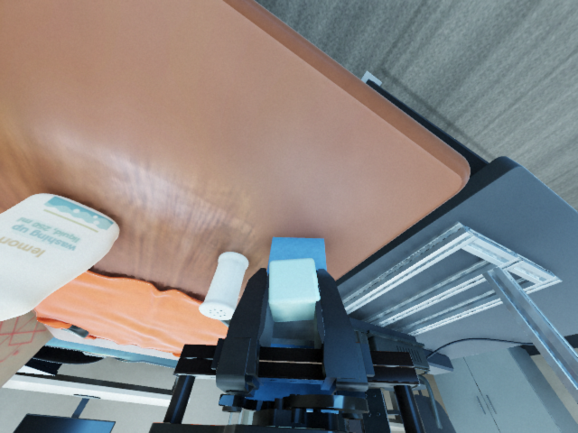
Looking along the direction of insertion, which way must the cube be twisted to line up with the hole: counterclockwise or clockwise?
clockwise
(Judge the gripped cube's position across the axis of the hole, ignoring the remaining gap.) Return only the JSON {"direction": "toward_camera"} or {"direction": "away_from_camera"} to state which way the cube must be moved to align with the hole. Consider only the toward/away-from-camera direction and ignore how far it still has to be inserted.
{"direction": "toward_camera"}
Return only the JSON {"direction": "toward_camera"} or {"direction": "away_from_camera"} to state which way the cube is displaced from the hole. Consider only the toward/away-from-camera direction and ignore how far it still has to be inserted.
{"direction": "away_from_camera"}
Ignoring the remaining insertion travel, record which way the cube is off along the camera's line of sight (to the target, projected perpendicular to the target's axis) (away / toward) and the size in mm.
Away, 4.5 mm
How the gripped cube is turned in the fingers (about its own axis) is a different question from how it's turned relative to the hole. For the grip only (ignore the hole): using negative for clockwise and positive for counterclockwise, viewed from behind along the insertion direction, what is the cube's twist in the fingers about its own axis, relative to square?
5°
